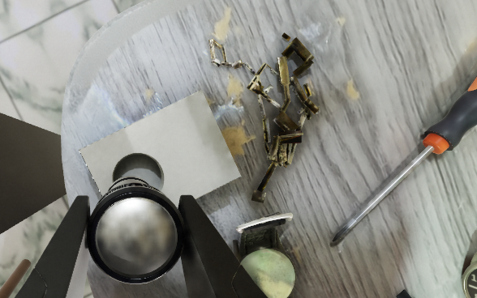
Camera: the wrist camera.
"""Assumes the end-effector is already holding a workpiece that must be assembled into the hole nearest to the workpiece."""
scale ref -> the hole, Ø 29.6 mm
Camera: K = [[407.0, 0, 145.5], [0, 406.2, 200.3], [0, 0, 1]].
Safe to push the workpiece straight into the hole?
No. Move the workpiece 4.5 mm right and 11.9 mm up in the image. Then slide it straight in.
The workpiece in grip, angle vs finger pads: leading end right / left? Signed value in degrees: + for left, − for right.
-0.9
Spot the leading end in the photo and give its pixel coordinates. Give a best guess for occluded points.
(130, 200)
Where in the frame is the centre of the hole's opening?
(138, 178)
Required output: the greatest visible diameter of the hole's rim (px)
52
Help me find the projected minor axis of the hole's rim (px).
52
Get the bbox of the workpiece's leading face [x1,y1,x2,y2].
[106, 175, 154, 224]
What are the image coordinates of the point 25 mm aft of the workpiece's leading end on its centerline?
(131, 205)
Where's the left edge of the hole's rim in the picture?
(111, 179)
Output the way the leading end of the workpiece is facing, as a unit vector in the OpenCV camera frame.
[-0.06, -0.11, 0.99]
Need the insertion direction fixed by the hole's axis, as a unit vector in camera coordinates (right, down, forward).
[-0.05, -0.10, 0.99]
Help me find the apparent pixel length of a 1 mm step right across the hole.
1.8
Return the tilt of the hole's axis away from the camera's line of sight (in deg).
3.4
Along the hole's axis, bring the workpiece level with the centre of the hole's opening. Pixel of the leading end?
(130, 199)
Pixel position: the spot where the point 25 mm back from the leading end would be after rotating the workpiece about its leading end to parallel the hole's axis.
(131, 205)
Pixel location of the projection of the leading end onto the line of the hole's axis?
(138, 179)
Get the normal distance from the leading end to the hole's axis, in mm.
12.7
